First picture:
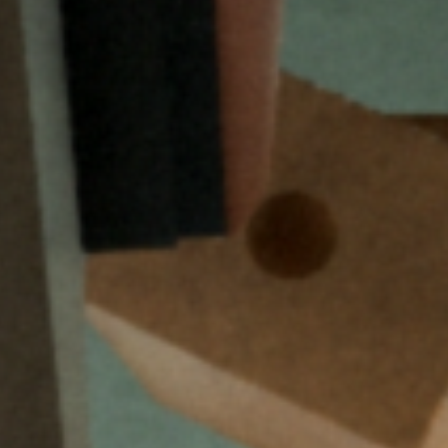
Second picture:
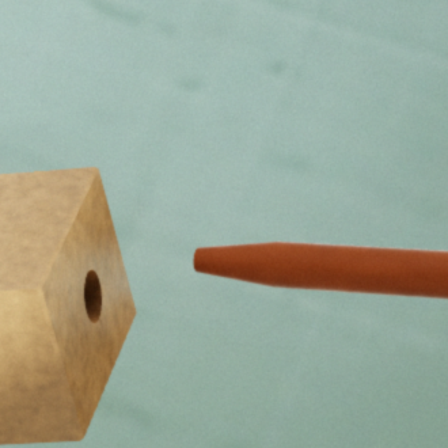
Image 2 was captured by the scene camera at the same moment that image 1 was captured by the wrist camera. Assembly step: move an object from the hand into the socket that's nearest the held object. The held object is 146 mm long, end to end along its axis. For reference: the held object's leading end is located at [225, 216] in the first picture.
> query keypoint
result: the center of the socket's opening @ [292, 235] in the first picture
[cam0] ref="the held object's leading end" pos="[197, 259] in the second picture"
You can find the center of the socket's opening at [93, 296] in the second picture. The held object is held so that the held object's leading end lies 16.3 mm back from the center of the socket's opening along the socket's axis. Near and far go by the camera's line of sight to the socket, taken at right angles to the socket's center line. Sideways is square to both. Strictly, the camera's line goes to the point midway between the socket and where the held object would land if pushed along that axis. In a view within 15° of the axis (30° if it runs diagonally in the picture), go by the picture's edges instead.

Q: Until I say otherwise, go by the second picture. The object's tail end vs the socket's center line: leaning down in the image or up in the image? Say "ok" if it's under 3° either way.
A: Down
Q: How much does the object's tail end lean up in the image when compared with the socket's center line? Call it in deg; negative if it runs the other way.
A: -6
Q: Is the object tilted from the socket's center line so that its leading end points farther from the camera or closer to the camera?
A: Farther
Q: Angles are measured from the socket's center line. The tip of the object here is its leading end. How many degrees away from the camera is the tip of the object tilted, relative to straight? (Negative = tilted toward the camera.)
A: 5°
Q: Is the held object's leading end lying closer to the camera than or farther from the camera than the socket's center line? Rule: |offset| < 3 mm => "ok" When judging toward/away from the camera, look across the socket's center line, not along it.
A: ok
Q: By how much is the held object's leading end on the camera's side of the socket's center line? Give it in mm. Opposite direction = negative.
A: 0.4
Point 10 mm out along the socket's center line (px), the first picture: [277, 204]
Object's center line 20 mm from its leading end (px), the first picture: [224, 148]
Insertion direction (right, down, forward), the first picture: [0.18, 0.40, 0.90]
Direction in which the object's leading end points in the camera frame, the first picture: [0.04, 0.39, 0.92]
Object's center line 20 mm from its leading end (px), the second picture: [330, 266]
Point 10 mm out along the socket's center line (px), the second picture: [158, 292]
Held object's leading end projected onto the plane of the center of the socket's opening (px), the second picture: [90, 267]
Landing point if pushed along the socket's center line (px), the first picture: [252, 266]
